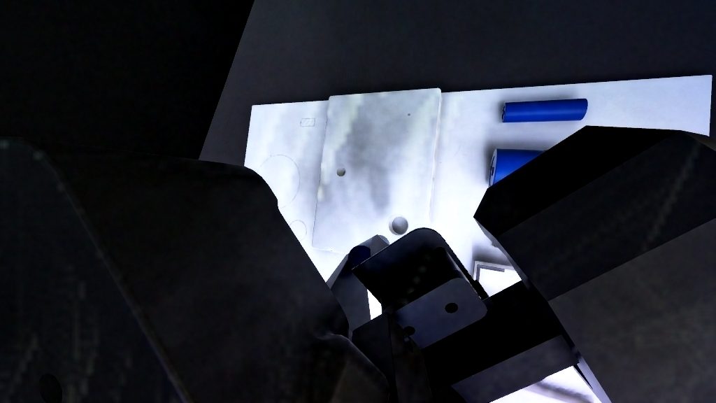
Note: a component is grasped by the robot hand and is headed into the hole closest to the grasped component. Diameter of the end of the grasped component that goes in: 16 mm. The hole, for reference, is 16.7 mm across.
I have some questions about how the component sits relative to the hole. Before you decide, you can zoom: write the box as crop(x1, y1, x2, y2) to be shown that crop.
crop(340, 200, 440, 300)
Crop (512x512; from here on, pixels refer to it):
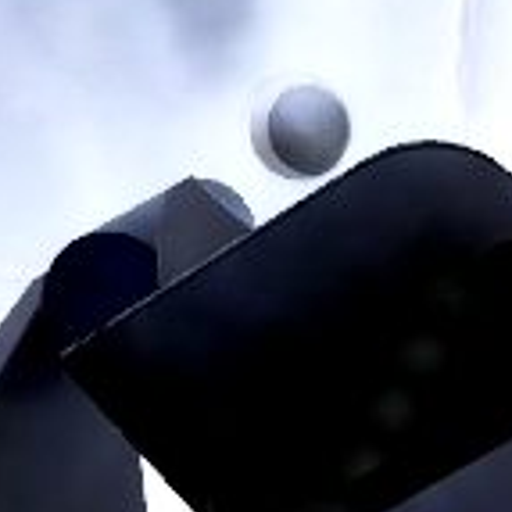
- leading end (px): (202, 232)
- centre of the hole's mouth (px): (298, 128)
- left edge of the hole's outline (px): (248, 128)
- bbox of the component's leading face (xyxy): [149, 177, 257, 288]
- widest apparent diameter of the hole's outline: 103 px
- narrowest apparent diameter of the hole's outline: 99 px
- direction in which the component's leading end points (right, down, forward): [0.29, 0.01, 0.96]
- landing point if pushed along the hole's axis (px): (252, 217)
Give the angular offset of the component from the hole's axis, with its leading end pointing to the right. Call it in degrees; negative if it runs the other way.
-3.6
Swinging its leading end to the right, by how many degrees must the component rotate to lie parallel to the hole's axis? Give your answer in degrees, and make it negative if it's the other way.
+3.6
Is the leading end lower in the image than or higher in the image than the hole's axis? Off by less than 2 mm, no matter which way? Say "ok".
lower
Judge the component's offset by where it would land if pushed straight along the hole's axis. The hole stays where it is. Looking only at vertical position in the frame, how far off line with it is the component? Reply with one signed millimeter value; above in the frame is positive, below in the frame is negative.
-15 mm
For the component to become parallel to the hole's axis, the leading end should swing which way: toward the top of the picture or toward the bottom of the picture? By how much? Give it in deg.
down, 4.2°
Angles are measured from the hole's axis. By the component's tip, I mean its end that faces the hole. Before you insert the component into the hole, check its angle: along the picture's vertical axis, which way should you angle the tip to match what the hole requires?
Down
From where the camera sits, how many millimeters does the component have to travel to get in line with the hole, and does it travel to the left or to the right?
8 mm, to the right
